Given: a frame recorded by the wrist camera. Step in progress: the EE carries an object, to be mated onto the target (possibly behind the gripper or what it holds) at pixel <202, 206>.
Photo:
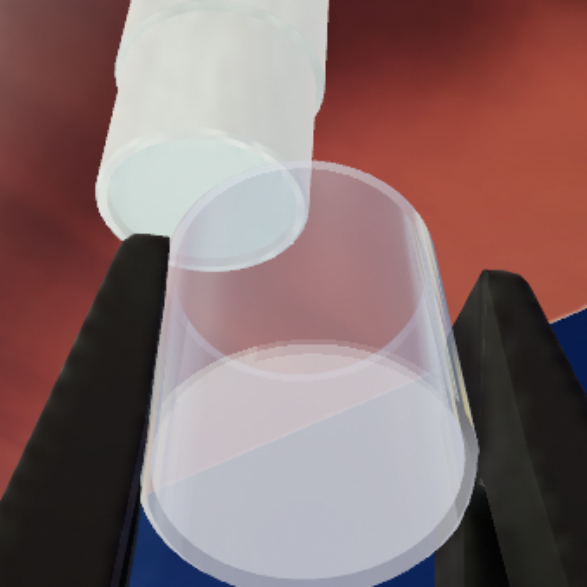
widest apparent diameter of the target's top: 213 px
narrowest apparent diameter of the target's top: 140 px
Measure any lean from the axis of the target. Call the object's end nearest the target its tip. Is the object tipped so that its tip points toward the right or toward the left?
Its tip points toward the left.
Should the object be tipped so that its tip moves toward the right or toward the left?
Its tip should move toward the right.
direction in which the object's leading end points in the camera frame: [-0.03, -0.43, 0.90]
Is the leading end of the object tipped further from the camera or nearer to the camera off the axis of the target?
further
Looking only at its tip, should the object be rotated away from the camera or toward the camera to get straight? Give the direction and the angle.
Toward the camera, 16°
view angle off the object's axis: 36 degrees
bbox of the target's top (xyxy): [95, 131, 308, 273]
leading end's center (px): (300, 276)
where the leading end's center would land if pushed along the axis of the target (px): (306, 168)
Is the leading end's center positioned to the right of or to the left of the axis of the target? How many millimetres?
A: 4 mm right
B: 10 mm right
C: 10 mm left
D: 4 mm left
B
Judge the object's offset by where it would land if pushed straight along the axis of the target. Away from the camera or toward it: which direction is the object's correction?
Away from the camera.
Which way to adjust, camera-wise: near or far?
Far.
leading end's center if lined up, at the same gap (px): (186, 313)
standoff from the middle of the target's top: 14 mm
